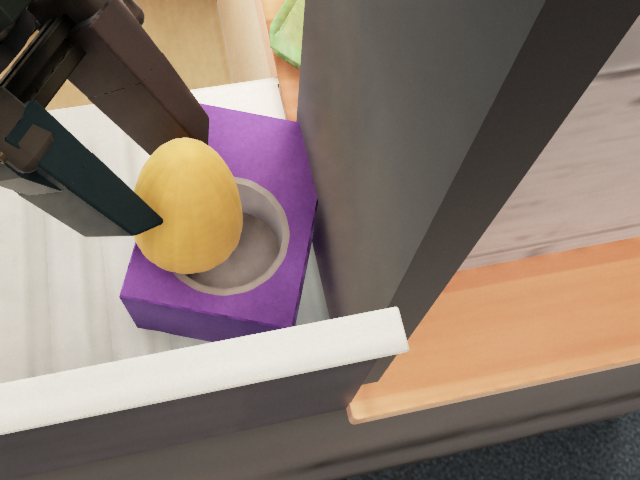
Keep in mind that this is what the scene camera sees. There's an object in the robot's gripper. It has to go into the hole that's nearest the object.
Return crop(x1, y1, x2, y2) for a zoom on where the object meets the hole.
crop(20, 70, 360, 410)
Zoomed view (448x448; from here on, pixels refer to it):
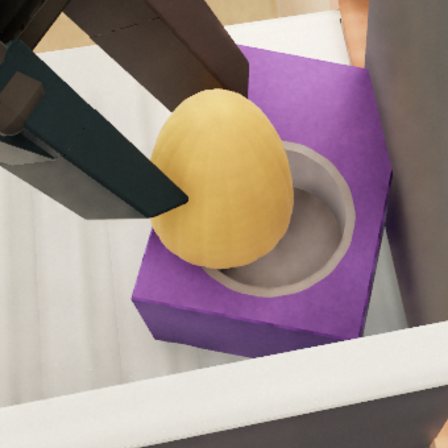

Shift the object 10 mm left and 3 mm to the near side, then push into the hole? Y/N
No. That move goes the wrong way. Tilt the object's top 4° left, pivoting on its leading end. Shift the object 10 mm right and 3 mm to the near side. Then slide it straight in.

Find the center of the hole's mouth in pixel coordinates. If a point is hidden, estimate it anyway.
(270, 215)

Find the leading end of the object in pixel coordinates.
(221, 202)

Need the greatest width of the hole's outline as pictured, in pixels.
153

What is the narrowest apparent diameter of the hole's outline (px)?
139

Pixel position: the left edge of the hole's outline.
(194, 229)

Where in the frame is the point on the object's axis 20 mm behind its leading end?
(219, 163)

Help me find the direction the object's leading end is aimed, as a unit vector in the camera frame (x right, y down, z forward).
[-0.14, 0.39, 0.91]

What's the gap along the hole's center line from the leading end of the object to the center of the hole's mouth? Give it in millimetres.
5 mm

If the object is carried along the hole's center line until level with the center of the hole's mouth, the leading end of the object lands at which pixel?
(223, 211)

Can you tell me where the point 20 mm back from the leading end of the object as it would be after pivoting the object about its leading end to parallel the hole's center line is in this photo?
(212, 165)

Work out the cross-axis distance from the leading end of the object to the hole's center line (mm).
11
